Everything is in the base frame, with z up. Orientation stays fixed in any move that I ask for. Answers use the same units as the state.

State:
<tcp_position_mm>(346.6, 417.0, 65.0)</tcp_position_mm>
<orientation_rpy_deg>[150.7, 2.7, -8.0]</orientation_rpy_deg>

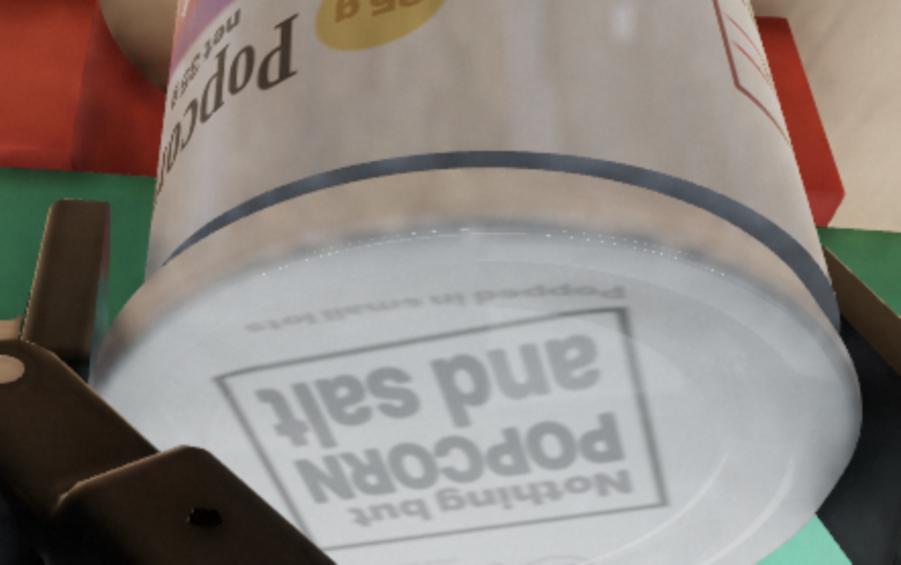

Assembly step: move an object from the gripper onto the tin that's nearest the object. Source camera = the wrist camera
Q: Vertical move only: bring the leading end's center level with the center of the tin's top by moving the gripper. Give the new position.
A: (346.6, 417.0, 59.0)
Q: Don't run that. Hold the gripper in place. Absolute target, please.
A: (346.6, 417.0, 65.0)
